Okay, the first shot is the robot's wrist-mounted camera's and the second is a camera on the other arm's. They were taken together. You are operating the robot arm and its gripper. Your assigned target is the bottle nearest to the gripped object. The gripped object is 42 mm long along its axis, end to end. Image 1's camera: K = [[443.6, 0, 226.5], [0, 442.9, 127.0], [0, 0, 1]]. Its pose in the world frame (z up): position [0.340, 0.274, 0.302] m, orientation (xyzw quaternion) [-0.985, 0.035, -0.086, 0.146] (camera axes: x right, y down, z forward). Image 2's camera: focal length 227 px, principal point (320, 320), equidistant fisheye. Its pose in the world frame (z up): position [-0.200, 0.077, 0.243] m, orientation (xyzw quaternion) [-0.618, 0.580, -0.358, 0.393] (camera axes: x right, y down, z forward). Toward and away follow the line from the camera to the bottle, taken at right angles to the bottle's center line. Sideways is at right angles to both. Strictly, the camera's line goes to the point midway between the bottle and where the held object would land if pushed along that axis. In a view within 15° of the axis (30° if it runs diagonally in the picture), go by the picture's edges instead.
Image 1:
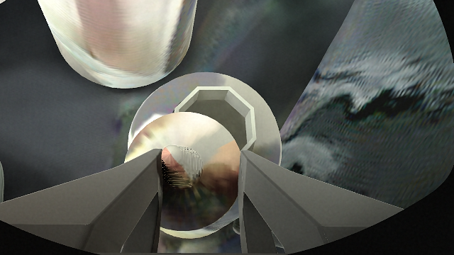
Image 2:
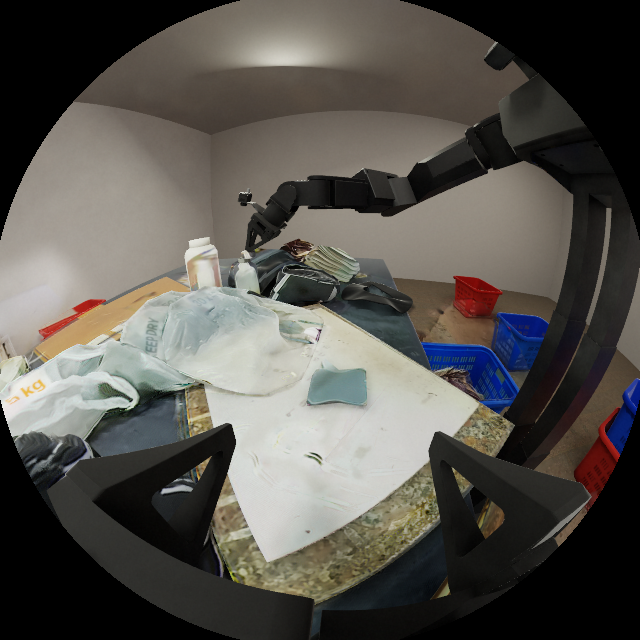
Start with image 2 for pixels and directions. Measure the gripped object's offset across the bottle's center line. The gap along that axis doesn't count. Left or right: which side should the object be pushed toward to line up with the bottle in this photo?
left

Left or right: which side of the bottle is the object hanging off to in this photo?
right

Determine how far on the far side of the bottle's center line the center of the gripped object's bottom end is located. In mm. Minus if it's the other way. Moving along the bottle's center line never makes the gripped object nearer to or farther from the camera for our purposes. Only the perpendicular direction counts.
-18.6

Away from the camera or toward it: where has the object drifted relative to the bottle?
Toward it

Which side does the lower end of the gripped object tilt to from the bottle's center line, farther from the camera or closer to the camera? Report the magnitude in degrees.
10.5 deg farther

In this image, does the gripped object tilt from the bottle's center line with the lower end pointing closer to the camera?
No

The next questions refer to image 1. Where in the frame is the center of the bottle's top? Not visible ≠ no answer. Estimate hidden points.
(215, 123)

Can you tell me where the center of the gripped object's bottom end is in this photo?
(187, 174)

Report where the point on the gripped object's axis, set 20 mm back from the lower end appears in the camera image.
(180, 166)

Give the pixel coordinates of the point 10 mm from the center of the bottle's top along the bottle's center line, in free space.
(219, 114)

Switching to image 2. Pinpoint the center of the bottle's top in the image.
(244, 257)

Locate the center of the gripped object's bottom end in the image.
(248, 256)

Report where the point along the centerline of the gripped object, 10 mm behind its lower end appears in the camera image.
(248, 252)

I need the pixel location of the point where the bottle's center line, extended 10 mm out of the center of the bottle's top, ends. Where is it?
(243, 254)

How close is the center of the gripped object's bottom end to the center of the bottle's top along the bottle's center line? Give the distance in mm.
4.8 mm

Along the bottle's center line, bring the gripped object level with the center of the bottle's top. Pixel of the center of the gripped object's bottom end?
(248, 258)

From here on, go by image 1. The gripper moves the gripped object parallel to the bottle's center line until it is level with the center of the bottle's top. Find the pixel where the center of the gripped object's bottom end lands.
(186, 177)

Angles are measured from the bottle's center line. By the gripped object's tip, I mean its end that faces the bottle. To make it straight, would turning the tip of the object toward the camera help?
Yes
